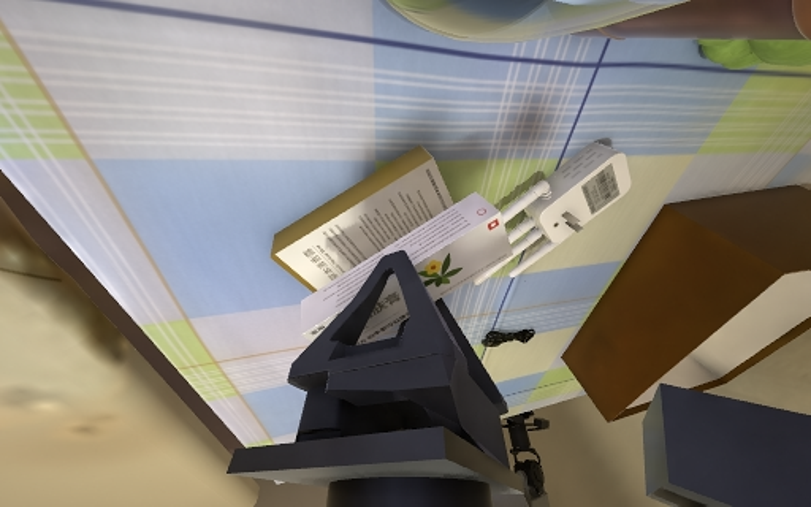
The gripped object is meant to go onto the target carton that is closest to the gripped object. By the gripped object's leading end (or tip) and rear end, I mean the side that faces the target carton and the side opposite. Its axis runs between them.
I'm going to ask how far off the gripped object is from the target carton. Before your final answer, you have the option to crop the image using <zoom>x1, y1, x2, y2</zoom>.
<zoom>160, 0, 550, 390</zoom>
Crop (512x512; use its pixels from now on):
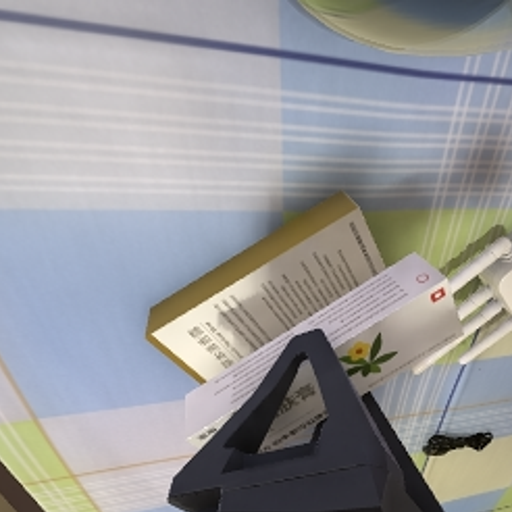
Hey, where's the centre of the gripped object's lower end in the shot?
[314, 348]
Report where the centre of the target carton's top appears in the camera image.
[275, 311]
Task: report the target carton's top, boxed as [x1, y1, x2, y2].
[143, 206, 394, 393]
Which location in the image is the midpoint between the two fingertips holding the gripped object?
[328, 356]
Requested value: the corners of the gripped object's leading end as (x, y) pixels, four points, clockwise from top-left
[184, 395], [414, 251], [433, 305], [230, 430]
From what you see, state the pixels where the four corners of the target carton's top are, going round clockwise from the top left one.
[143, 338], [359, 206], [394, 286], [210, 393]
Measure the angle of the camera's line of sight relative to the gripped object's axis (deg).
42°
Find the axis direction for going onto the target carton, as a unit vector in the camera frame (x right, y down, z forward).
[-0.26, -0.60, 0.76]
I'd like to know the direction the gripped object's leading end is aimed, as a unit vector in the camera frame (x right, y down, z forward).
[-0.30, -0.57, 0.77]
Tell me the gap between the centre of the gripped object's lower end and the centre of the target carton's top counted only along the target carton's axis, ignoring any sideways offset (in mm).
49.8 mm
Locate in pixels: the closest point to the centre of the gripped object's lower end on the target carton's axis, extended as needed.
[291, 366]
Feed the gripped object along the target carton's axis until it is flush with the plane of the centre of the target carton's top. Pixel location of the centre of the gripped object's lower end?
[294, 295]
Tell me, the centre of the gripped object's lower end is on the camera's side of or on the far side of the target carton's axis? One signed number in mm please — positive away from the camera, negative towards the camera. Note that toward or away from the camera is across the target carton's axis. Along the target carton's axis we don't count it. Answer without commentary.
-6.7
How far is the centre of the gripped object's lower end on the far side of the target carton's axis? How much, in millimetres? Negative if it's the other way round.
-6.7
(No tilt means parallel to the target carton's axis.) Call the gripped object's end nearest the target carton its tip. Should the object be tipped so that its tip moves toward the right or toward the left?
Its tip should move toward the right.
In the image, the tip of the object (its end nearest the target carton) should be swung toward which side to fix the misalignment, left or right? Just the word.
right
